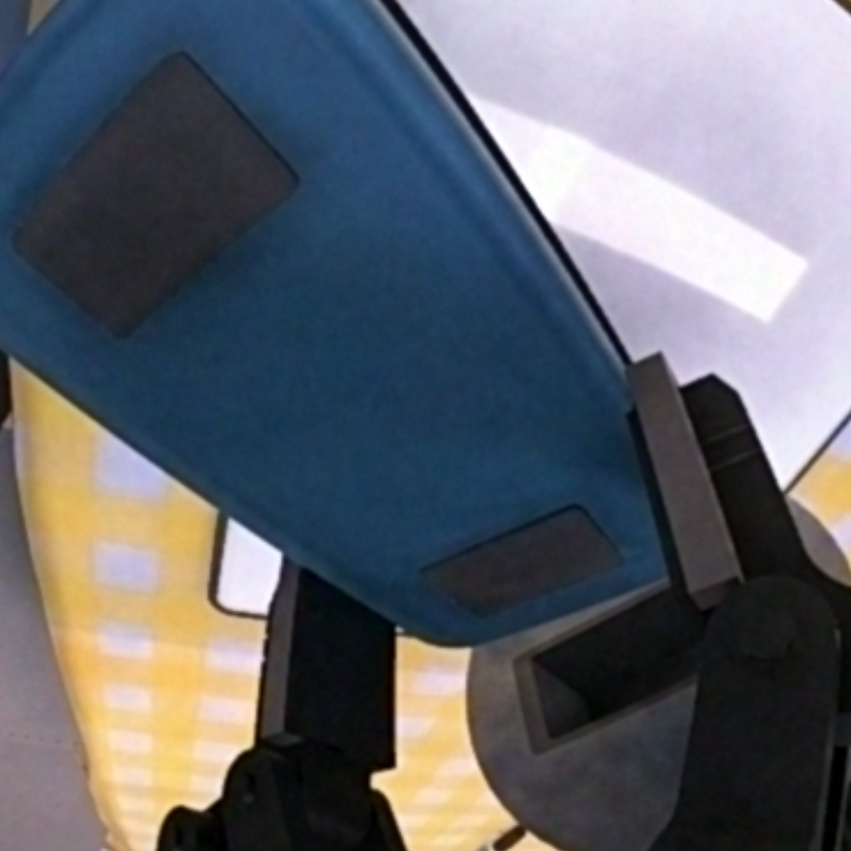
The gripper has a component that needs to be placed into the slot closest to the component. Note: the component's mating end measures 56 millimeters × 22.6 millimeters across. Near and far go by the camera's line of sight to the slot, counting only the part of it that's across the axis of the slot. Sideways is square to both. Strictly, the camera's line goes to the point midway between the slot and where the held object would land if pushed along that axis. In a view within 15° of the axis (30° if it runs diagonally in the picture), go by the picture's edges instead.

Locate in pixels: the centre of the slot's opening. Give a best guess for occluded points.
(645, 647)
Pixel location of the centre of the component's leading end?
(567, 564)
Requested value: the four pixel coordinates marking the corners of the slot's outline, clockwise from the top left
(528, 657), (737, 550), (779, 632), (549, 742)
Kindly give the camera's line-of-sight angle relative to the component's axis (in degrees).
40
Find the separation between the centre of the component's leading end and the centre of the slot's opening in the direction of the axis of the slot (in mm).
34.8
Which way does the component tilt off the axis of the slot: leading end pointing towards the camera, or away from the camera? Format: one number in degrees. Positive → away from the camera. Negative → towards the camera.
+1
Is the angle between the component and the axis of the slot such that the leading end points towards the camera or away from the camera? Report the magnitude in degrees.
1° away
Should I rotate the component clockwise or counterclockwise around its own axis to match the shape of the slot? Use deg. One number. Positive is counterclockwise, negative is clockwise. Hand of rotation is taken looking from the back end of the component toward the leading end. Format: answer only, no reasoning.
+8
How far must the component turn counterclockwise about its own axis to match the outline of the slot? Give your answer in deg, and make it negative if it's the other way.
+8
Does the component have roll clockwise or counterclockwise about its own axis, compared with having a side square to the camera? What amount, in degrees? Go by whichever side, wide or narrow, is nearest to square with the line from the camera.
29° clockwise
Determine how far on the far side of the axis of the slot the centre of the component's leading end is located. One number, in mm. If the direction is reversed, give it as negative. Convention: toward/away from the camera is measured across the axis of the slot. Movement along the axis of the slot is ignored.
+3.5
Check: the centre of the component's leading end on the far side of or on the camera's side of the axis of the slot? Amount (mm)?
3.5 mm to the far side
